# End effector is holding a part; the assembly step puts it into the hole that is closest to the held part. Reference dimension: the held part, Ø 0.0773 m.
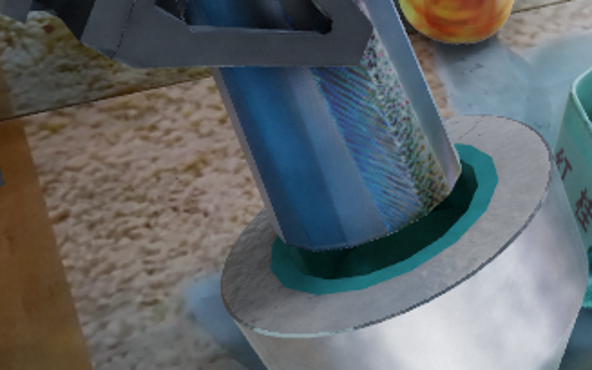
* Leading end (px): (368, 195)
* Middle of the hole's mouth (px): (381, 212)
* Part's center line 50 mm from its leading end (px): (319, 77)
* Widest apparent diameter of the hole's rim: 205 px
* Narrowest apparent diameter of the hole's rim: 97 px
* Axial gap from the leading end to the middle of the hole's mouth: 4 mm
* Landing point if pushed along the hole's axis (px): (372, 203)
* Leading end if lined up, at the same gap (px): (377, 204)

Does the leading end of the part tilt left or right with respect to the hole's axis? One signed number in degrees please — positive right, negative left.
-4

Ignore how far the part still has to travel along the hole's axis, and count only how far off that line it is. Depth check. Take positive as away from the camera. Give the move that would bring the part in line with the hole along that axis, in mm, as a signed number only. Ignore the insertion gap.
-10

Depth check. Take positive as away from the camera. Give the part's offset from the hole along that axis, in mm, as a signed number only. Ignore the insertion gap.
+10
